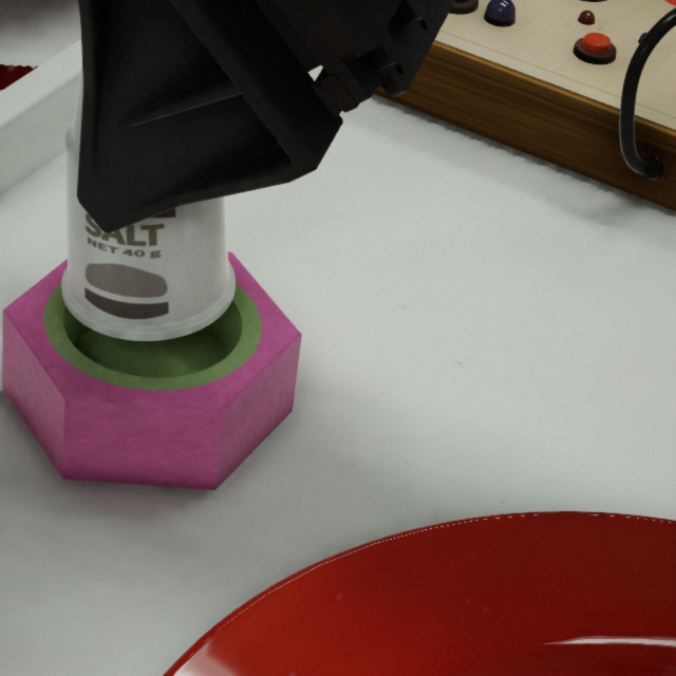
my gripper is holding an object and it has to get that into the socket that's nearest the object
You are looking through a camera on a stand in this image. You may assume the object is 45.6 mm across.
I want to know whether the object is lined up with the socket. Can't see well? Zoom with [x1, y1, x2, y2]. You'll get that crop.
[0, 90, 390, 480]
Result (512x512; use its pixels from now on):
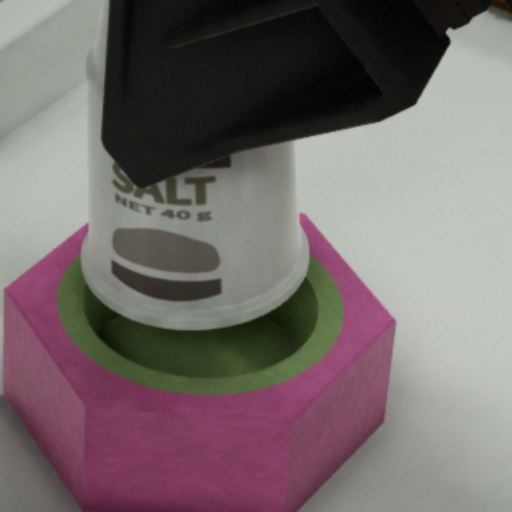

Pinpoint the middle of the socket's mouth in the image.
(201, 302)

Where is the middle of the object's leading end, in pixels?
(195, 260)

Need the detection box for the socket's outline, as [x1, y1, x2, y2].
[83, 232, 318, 377]

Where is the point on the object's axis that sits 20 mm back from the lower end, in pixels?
(192, 179)

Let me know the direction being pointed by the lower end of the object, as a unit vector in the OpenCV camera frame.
[-0.03, 0.78, 0.63]

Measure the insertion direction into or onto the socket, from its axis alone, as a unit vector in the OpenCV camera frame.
[-0.11, 0.78, 0.62]

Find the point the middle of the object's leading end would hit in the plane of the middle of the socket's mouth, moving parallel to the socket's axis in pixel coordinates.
(194, 276)

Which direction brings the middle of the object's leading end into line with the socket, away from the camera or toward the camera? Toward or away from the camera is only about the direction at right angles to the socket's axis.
toward

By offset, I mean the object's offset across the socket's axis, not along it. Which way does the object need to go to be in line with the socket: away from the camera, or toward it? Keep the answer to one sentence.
It needs to go toward the camera.

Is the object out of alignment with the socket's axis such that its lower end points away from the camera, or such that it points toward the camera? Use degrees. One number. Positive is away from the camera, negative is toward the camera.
1

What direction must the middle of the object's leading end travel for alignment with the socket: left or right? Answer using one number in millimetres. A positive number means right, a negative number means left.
1.7

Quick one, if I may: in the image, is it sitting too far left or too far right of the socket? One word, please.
left

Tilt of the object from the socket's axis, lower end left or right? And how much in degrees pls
right, 5°

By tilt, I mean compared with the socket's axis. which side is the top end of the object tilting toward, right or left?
left

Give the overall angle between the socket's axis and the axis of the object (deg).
5°
